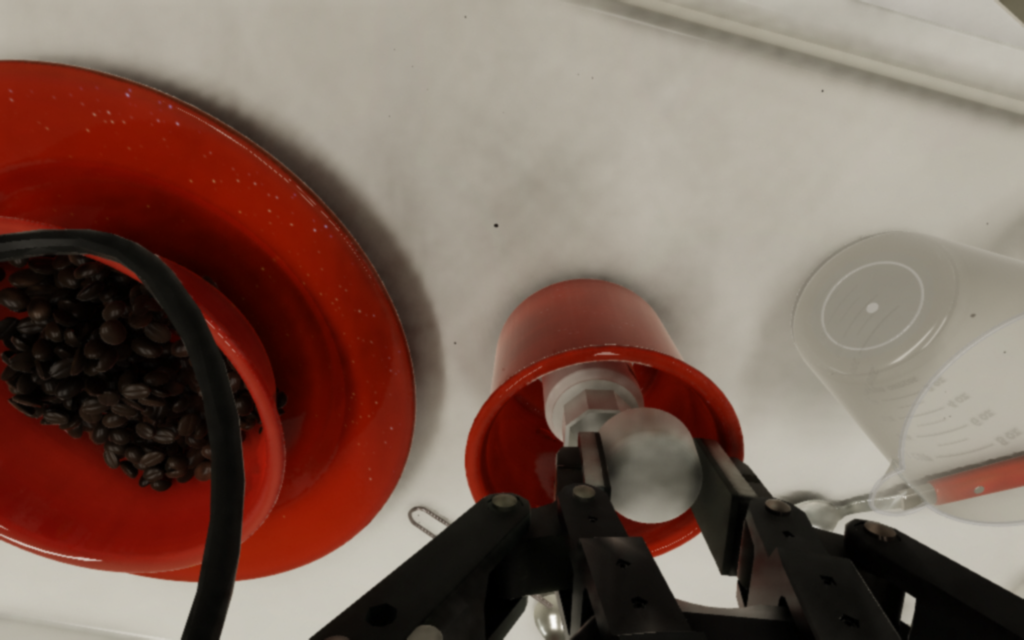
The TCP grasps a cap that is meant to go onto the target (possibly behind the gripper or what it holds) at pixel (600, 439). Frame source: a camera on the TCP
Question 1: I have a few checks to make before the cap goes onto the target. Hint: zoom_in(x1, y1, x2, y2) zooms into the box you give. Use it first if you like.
zoom_in(480, 280, 760, 560)
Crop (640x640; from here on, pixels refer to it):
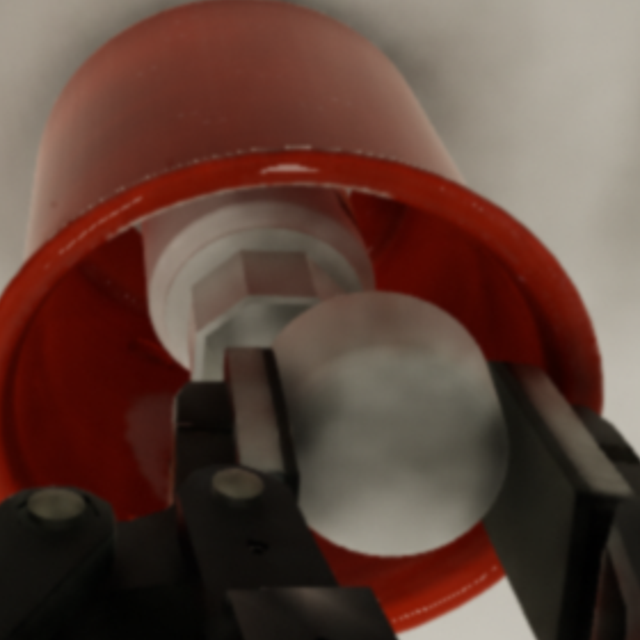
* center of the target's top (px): x=276, y=364
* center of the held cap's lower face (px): x=372, y=398
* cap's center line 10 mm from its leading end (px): x=384, y=437
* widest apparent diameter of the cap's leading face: 237 px
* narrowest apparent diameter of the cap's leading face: 208 px
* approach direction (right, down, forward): [0.03, -0.42, 0.91]
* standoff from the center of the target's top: 14.4 mm
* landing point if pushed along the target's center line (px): x=352, y=335

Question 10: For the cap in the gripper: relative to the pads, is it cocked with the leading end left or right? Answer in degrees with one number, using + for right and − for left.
+0.1

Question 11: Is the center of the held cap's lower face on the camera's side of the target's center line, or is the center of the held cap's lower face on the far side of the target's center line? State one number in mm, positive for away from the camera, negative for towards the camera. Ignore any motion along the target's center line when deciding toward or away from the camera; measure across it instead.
-2.3

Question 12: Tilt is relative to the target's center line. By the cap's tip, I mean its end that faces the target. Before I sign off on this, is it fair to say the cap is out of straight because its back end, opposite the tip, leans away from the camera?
No

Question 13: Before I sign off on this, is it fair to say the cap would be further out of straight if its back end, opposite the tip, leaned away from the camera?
No

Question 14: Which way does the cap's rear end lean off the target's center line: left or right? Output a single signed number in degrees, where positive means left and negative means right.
+0.3
